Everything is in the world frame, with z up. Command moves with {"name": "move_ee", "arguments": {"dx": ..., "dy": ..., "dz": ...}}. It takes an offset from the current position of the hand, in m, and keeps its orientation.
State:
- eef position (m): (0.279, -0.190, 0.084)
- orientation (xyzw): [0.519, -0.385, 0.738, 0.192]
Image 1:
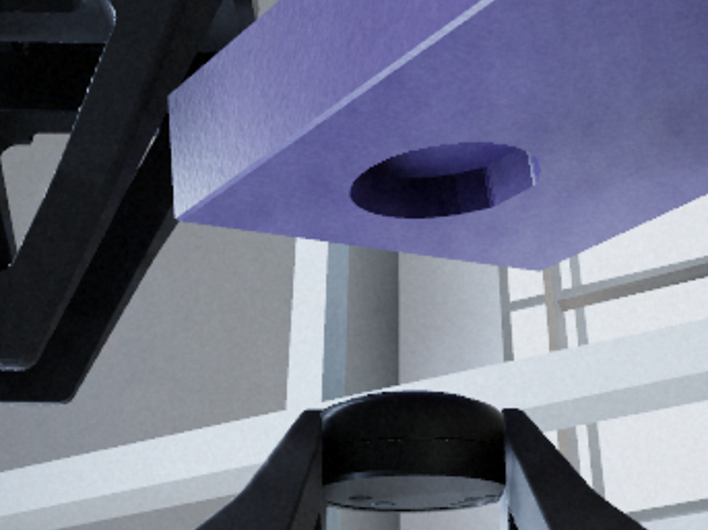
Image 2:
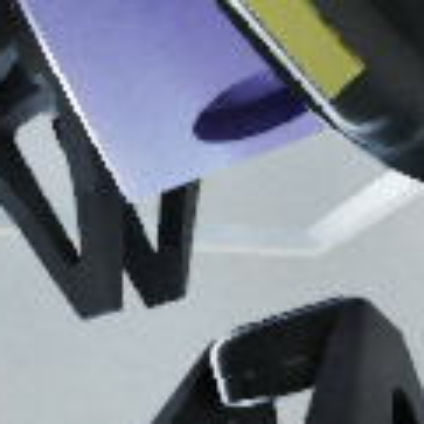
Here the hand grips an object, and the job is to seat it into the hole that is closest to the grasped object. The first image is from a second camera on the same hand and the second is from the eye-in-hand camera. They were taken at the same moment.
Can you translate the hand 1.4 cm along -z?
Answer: {"name": "move_ee", "arguments": {"dx": 0.000, "dy": 0.000, "dz": -0.014}}
